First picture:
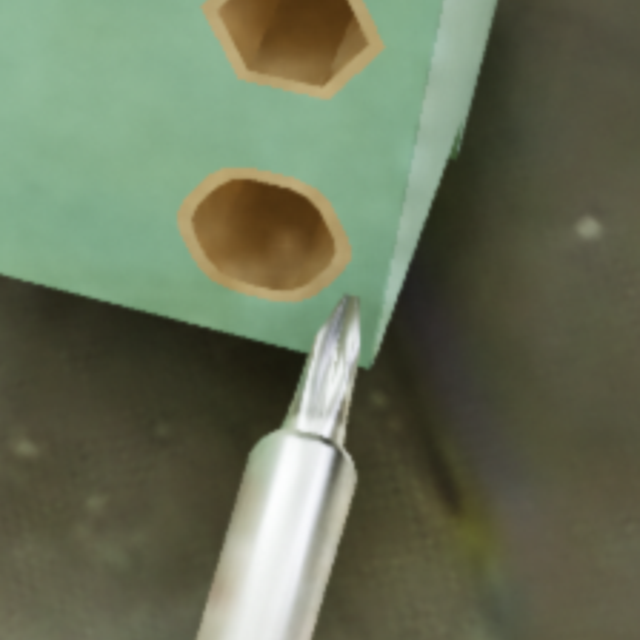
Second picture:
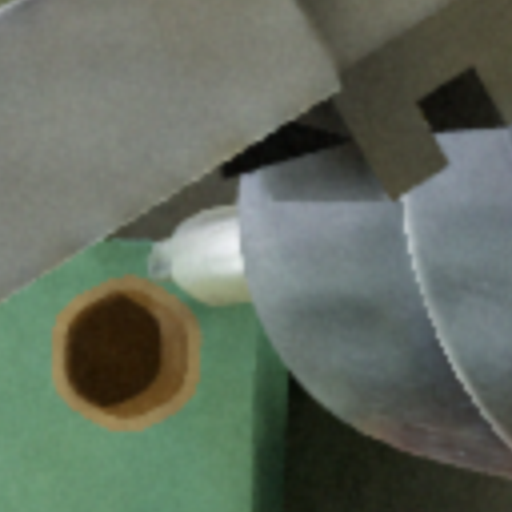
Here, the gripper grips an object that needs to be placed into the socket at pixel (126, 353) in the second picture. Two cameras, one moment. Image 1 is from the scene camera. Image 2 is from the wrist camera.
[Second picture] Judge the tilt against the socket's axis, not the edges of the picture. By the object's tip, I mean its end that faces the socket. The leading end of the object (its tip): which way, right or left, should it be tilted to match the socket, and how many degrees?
Right, 13°
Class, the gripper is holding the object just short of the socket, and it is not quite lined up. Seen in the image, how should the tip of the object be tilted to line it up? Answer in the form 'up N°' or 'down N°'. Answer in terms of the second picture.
up 2°
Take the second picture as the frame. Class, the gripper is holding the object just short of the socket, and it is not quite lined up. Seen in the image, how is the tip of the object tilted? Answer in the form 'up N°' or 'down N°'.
down 2°
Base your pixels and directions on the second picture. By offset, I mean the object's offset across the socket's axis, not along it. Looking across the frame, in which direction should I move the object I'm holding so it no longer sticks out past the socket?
To the left.
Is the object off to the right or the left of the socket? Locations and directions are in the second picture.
It's off to the right.
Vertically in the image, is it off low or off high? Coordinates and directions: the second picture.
High
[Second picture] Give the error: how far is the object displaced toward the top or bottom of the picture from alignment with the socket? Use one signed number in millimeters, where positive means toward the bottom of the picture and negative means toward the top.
-9.6 mm
